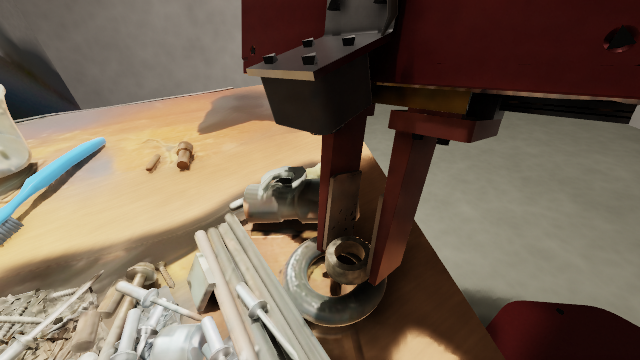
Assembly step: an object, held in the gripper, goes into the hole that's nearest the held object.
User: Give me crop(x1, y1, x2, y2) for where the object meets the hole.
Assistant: crop(260, 150, 470, 360)
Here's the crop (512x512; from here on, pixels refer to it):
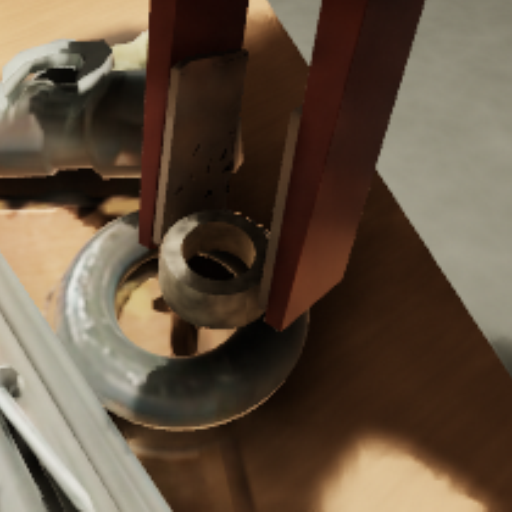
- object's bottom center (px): [216, 277]
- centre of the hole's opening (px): [177, 285]
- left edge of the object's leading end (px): [158, 279]
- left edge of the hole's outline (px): [96, 290]
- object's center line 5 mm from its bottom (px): [217, 261]
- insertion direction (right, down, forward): [0.09, 0.82, 0.57]
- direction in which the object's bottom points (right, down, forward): [0.03, 0.82, 0.57]
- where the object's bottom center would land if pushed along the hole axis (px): [217, 289]
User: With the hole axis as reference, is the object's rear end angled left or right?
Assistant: right
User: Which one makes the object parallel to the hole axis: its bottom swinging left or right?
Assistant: right
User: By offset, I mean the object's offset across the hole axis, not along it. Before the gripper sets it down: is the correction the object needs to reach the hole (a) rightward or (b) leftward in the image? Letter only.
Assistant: b
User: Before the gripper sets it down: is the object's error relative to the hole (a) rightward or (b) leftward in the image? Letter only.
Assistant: a
